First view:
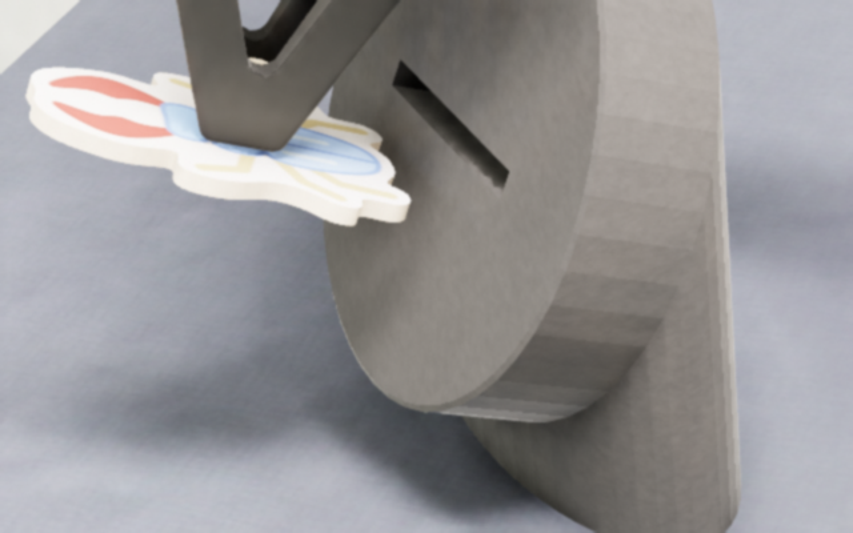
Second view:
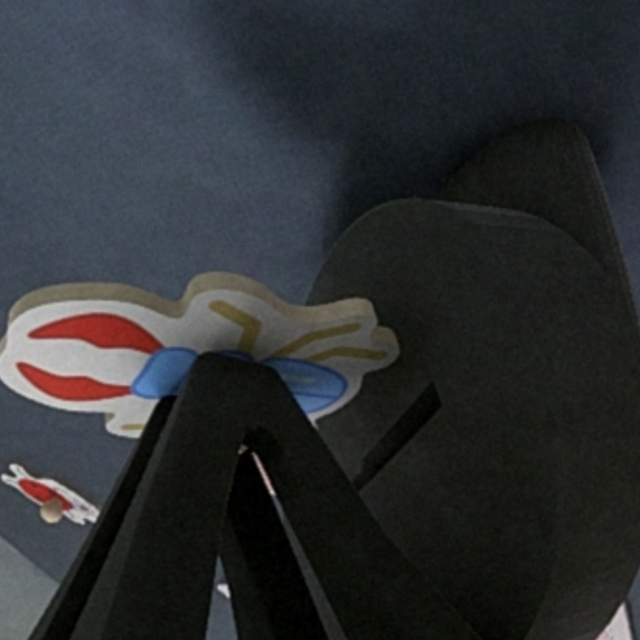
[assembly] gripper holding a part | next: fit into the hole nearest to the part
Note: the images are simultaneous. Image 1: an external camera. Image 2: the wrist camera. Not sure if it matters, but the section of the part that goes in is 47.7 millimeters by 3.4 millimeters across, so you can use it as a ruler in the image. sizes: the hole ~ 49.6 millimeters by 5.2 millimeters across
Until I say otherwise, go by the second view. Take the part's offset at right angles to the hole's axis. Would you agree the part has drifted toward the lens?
No
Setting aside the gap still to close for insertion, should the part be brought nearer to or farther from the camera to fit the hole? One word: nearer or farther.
nearer
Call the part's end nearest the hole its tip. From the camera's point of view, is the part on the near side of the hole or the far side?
The far side.
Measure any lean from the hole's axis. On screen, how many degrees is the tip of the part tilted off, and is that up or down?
6°, down
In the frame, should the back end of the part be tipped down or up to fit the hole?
down
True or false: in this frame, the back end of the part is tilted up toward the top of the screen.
True
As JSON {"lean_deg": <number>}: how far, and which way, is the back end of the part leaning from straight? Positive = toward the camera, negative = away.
{"lean_deg": 9}
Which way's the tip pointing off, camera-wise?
Away from the camera.
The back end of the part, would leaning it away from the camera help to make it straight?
Yes
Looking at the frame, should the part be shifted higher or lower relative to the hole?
Lower
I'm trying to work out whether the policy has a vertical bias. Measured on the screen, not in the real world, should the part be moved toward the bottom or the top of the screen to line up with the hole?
Bottom
